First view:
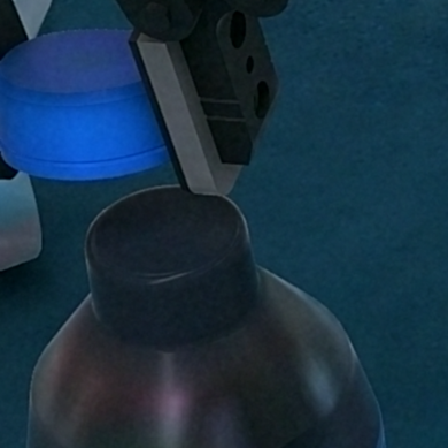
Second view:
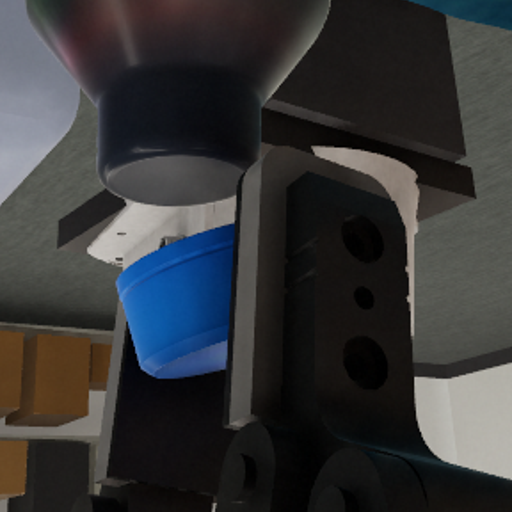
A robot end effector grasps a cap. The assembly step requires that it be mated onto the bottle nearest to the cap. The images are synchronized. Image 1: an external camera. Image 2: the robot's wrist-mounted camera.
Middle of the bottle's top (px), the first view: [163, 229]
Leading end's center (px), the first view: [102, 140]
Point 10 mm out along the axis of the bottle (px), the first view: [155, 182]
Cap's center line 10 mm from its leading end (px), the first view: [94, 85]
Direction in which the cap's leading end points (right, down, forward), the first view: [0.08, 0.91, 0.40]
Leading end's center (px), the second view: [226, 254]
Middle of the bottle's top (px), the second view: [179, 181]
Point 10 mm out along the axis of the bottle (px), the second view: [179, 238]
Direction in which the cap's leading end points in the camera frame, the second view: [-0.27, -0.90, 0.34]
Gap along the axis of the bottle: 15.3 mm
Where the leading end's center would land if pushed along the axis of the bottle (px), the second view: [223, 163]
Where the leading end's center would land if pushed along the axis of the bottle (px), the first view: [115, 211]
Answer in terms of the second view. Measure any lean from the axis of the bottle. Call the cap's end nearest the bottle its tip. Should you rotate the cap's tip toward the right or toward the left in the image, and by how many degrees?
Toward the right, 13°
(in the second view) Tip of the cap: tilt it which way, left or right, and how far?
13° to the right
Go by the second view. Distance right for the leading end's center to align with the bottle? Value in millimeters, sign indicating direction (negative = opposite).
-7.3
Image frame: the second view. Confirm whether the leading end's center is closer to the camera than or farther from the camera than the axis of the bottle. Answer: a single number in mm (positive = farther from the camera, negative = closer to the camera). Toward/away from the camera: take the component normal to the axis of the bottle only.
-7.6
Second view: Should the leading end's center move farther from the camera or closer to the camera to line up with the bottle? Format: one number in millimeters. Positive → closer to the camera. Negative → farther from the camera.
-7.6
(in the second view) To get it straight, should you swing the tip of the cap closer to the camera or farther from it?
farther
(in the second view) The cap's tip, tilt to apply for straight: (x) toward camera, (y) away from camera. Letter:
y
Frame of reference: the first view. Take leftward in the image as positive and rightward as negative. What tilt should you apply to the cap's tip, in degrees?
-3°
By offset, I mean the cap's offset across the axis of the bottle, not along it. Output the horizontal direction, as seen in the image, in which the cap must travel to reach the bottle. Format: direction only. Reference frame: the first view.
right
